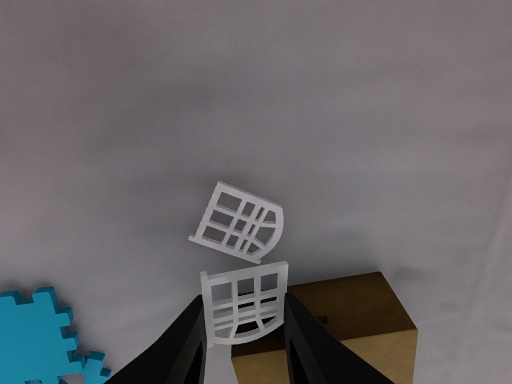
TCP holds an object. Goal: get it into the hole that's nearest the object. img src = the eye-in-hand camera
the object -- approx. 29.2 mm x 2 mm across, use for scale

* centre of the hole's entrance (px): (288, 325)
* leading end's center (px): (246, 340)
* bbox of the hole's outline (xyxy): [249, 315, 329, 336]
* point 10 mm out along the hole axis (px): (285, 307)
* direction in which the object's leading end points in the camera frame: [0.00, 0.91, 0.42]
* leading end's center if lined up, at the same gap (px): (287, 320)
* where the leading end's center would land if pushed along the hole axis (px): (247, 345)
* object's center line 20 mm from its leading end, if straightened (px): (236, 300)
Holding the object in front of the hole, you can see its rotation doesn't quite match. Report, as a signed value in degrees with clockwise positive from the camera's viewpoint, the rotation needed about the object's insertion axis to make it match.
+14.0 degrees
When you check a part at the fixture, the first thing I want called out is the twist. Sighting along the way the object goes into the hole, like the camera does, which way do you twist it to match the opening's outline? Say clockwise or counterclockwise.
clockwise
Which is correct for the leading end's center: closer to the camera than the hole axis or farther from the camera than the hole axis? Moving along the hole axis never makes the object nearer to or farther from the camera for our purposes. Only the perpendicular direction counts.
closer
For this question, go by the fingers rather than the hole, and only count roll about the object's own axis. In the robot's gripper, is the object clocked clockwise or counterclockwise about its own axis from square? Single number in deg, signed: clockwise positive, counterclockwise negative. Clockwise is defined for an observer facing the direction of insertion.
-14.9
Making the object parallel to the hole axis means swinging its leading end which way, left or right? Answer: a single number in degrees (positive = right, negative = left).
+9.5
